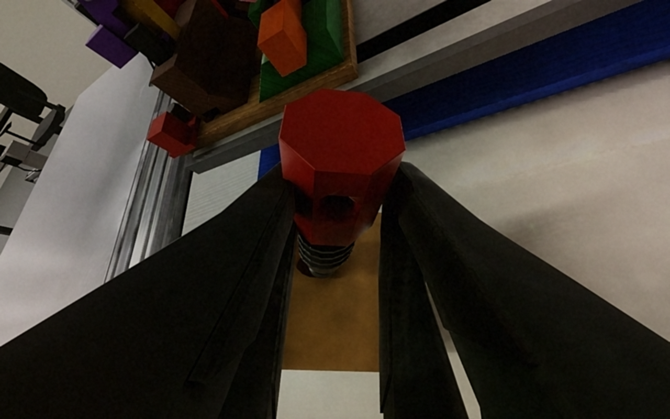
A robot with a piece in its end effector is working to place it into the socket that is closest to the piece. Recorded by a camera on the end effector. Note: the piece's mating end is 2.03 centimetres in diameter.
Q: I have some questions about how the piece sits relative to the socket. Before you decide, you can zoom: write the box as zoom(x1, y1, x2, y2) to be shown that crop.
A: zoom(210, 180, 420, 390)
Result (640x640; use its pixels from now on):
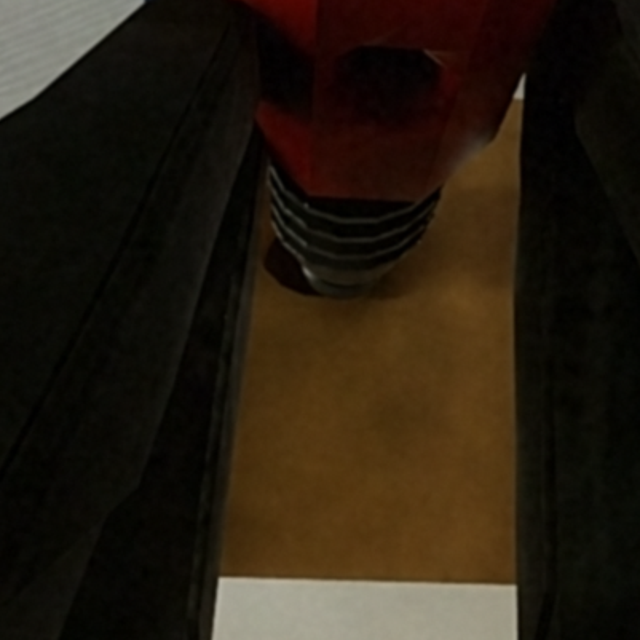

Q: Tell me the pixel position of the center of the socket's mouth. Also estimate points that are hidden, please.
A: [322, 225]

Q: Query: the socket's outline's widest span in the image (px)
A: 140

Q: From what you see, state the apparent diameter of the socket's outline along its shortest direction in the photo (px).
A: 135

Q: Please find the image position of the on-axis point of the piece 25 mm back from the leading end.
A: [353, 186]

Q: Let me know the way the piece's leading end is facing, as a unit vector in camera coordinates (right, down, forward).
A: [-0.10, 0.54, 0.83]

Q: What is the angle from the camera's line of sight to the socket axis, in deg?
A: 15

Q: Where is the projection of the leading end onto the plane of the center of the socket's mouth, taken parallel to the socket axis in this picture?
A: [341, 263]

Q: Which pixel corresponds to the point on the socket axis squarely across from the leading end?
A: [322, 223]

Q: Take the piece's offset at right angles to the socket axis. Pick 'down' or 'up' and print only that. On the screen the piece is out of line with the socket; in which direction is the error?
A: down

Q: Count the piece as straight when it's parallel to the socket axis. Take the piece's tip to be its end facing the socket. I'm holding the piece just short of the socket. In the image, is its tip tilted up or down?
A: Down

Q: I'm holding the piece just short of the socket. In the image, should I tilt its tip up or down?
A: Up

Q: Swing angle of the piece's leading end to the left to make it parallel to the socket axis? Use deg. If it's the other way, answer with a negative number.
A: -1

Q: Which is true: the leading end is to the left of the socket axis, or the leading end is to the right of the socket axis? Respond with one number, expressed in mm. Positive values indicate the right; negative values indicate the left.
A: 3.1

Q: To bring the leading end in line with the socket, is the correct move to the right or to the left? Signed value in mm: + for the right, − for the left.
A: -3.1
